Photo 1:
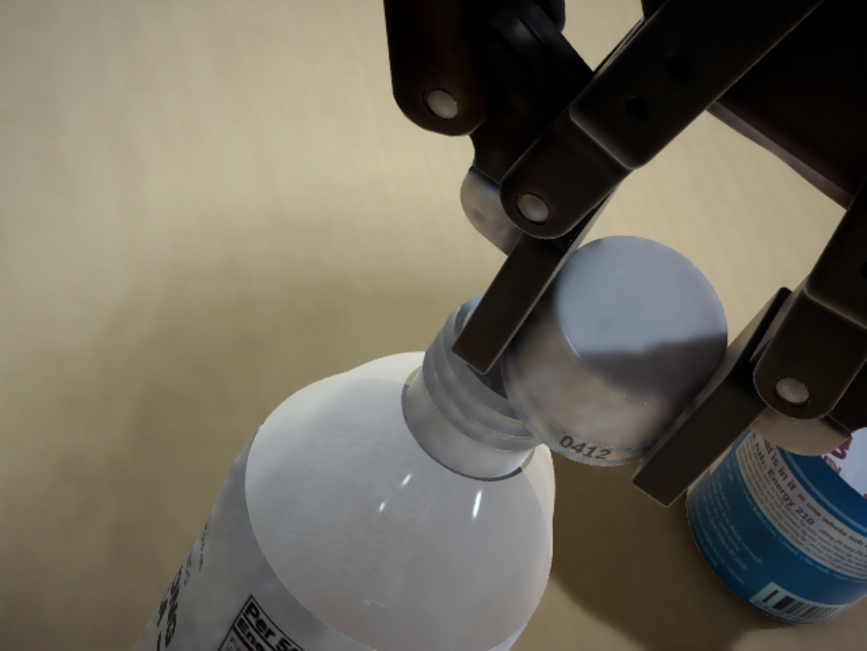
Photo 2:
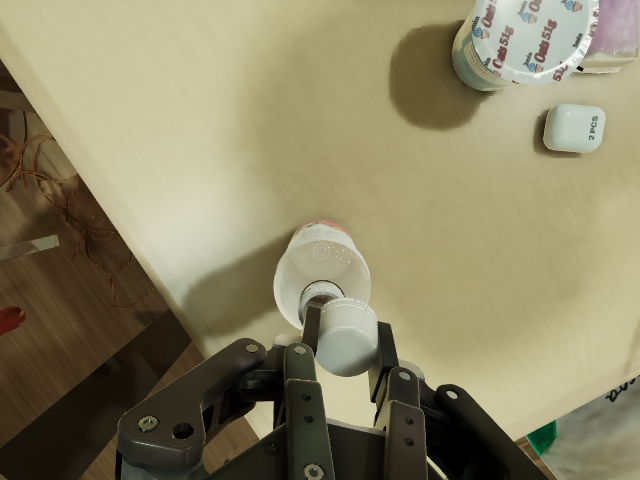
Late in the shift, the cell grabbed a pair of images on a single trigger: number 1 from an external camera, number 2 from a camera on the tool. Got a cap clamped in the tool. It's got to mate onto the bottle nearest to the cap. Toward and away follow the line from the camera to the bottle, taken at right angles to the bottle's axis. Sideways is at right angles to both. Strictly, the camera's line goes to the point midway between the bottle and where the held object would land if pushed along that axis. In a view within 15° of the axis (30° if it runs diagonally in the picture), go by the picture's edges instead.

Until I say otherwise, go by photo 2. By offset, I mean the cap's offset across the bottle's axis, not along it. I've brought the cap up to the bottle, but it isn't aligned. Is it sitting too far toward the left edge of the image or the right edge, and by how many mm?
The right edge, 12 mm
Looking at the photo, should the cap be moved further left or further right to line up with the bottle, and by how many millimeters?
Further left, 12 mm
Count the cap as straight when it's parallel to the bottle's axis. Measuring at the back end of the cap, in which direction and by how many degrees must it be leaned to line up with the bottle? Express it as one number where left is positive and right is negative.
-6°
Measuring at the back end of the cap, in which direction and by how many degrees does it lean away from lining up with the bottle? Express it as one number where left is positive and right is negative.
+6°
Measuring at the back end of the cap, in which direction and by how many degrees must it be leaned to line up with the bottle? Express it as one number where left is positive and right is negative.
-6°
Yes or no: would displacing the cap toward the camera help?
Yes
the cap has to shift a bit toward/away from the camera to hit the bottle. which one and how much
toward, 5 mm
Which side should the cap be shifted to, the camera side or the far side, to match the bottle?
The camera side, 5 mm.
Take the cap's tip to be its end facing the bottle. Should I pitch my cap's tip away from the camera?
Yes.
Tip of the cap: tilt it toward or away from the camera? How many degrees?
Away, 15°
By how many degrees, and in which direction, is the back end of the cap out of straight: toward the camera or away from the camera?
15°, away from the camera
